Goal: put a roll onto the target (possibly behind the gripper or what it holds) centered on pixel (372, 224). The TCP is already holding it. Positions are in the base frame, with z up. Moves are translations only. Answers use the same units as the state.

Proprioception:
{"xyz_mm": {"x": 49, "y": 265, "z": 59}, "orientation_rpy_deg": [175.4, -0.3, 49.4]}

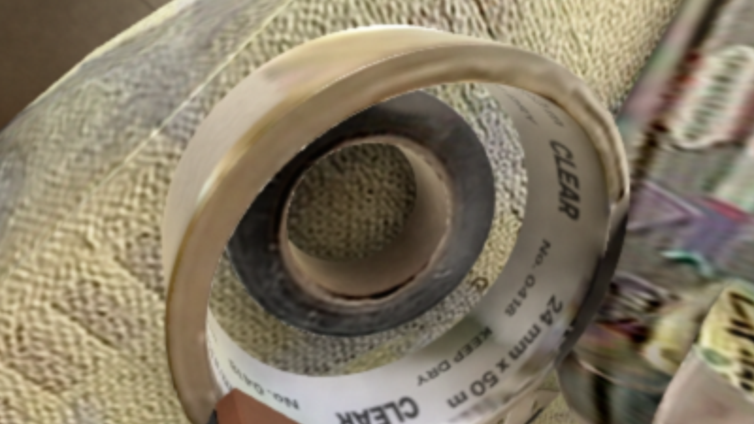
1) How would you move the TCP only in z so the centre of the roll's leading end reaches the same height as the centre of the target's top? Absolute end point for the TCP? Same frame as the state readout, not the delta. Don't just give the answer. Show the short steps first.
Now at {"x": 49, "y": 265, "z": 59}
Move by {"x": 0, "y": 0, "z": -7}
x: 49 + 0 = 49
y: 265 + 0 = 265
z: 59 - 7 = 52
Answer: {"x": 49, "y": 265, "z": 52}

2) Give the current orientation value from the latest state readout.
[175.4, -0.3, 49.4]
